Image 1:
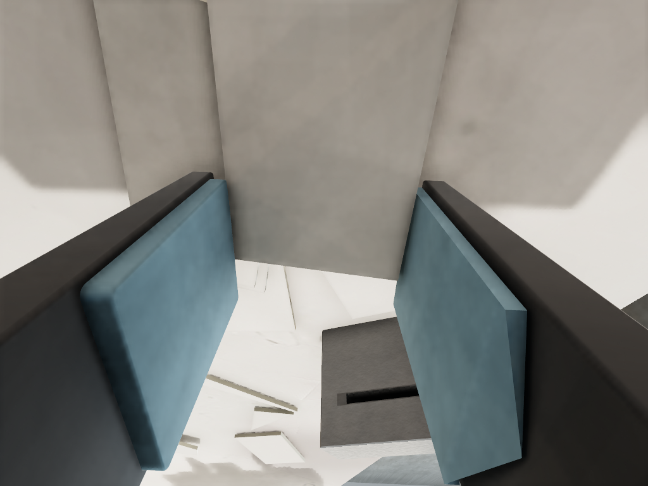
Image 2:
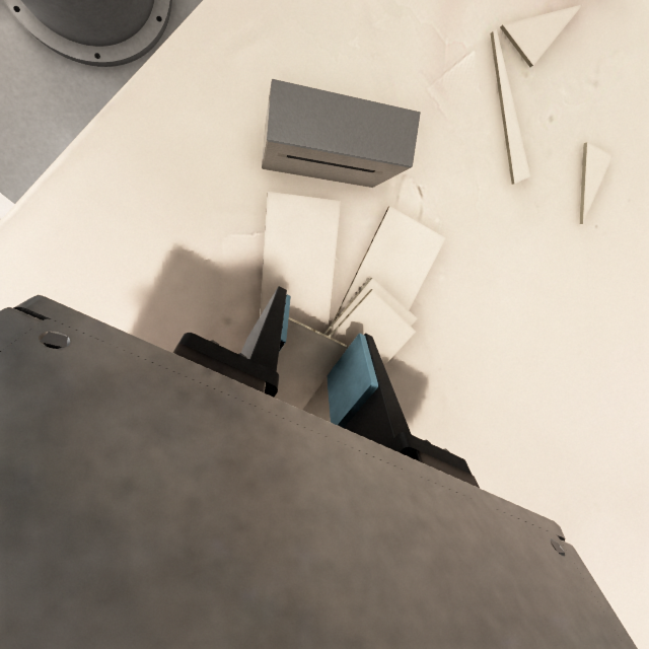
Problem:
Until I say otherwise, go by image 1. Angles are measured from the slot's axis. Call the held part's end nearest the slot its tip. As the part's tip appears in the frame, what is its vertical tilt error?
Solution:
Tip tilted down

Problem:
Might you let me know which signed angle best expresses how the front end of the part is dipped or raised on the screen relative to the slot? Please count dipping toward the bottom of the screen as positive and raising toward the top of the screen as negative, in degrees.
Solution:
+15°

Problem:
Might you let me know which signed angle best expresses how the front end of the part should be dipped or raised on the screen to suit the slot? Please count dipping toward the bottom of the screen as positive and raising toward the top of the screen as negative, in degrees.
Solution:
-15°

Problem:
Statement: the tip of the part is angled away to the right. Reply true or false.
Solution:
false

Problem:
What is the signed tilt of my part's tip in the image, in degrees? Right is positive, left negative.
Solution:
-24°

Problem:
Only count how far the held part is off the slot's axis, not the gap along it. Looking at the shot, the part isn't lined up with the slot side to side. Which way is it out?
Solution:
Left

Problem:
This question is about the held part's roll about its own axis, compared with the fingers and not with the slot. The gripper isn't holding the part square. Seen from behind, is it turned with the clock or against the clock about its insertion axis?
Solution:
It's turned with the clock.

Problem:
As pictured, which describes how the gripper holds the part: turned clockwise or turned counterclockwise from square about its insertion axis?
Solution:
It's held turned clockwise from square.

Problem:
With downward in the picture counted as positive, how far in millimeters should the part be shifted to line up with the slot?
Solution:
+3.5 mm

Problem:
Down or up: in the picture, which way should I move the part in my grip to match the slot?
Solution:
down

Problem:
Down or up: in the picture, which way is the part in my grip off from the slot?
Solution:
up

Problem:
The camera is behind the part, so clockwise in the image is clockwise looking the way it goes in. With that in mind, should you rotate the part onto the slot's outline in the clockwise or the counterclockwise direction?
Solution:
Rotate it in the counterclockwise direction.

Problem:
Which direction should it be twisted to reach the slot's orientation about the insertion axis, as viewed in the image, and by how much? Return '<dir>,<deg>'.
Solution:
counterclockwise,5

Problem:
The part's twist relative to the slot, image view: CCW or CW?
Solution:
CW
